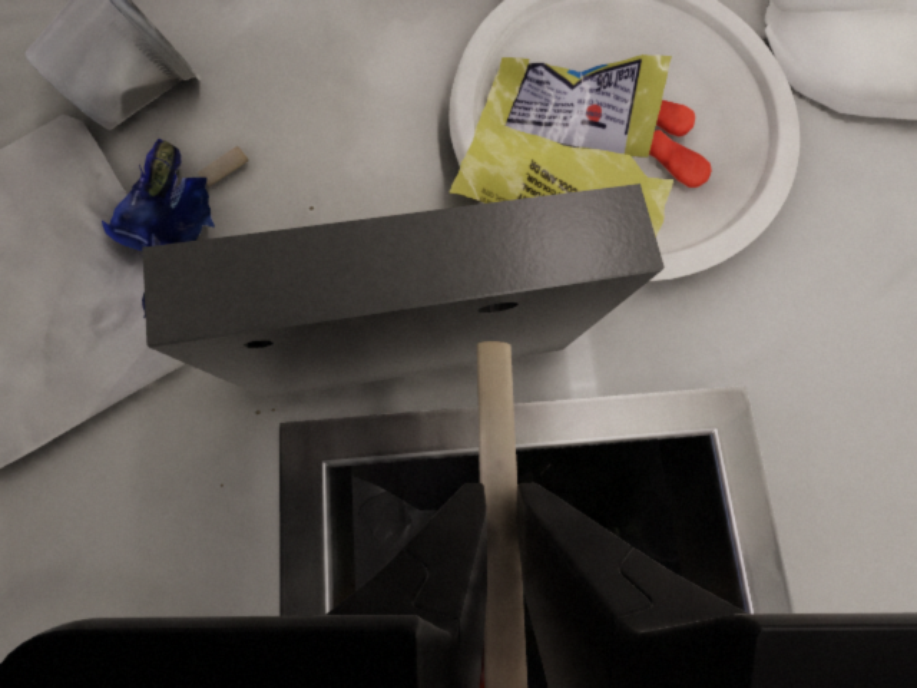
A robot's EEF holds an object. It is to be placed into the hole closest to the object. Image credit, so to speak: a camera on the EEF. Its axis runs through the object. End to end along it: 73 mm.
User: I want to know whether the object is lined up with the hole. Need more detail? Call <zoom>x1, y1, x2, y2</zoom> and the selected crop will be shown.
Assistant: <zoom>370, 280, 570, 480</zoom>
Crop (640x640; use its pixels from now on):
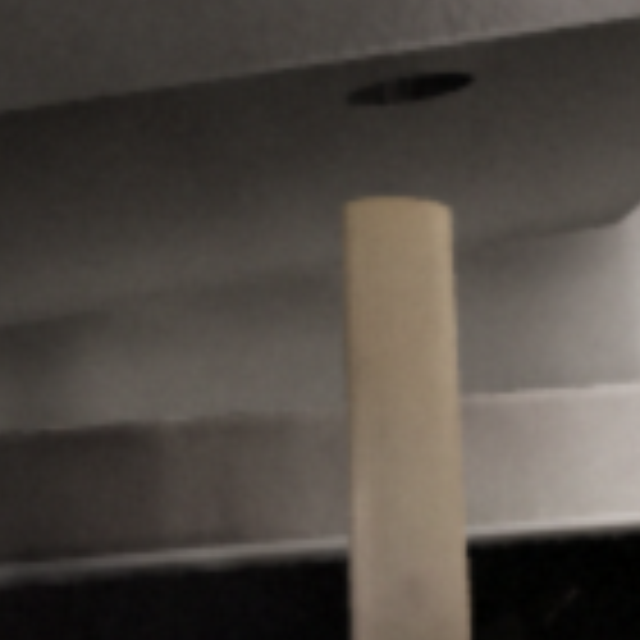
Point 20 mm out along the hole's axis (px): [460, 335]
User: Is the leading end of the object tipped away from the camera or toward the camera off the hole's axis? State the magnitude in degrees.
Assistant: Away, 10°
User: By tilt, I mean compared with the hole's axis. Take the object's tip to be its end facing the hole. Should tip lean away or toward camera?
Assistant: toward
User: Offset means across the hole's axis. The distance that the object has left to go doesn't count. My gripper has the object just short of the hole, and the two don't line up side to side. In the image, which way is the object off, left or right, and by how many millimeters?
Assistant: Left, 2.9 mm
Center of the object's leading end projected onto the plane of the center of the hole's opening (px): [370, 83]
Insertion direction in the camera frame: [-0.18, -0.96, 0.22]
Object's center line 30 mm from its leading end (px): [410, 614]
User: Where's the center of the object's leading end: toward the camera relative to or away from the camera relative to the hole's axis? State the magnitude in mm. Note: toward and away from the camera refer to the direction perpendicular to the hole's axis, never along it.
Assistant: Toward, 4.0 mm
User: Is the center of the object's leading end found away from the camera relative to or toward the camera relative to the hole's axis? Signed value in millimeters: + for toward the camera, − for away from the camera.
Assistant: 4.0
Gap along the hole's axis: 10.1 mm
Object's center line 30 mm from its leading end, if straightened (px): [476, 610]
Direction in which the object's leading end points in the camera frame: [-0.01, -0.93, 0.36]
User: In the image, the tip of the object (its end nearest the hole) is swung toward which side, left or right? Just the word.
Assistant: right
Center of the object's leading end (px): [395, 209]
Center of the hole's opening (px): [409, 89]
